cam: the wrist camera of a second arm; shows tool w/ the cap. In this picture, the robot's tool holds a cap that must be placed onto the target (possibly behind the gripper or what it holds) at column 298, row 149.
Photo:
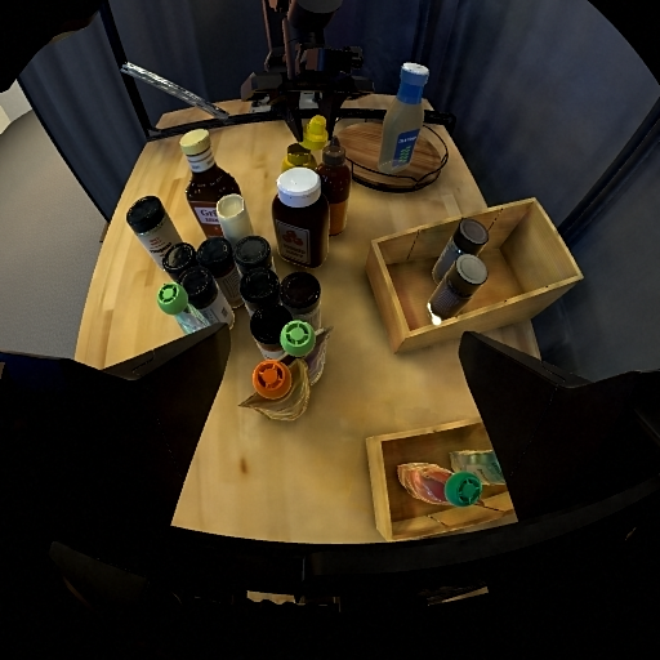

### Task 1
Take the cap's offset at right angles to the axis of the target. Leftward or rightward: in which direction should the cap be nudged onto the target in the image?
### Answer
Leftward

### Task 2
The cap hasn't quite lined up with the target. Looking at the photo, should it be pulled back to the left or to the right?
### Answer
It should be pulled back to the left.

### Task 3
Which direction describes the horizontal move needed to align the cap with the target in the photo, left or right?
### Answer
Left

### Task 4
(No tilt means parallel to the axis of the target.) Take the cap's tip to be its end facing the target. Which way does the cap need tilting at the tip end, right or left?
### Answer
Right
